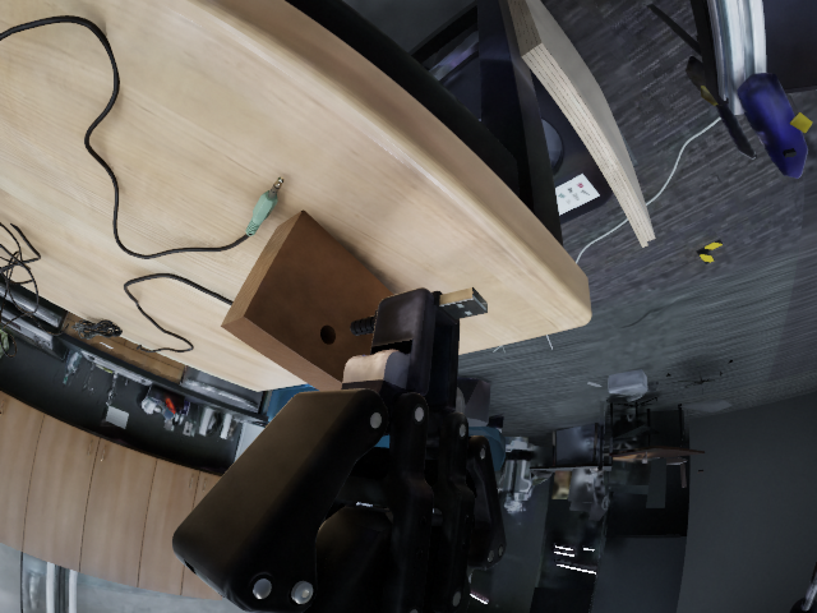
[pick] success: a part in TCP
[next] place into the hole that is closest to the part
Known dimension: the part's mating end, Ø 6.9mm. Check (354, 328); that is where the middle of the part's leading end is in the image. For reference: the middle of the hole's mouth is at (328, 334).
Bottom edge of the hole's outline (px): (330, 344)
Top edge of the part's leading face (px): (353, 320)
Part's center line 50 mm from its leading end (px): (461, 304)
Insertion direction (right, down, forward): [-0.77, 0.19, 0.60]
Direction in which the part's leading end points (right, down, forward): [-0.82, 0.20, 0.54]
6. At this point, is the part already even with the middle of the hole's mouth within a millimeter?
No
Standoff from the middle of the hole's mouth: 21 mm
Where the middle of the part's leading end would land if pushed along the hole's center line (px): (323, 335)
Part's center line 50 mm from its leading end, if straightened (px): (456, 305)
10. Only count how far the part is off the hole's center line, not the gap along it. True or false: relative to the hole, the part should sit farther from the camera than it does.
True
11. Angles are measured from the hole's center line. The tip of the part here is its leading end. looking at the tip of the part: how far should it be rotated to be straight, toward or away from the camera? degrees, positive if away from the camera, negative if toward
+4°
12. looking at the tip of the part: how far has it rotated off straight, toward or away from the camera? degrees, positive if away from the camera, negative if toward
-4°
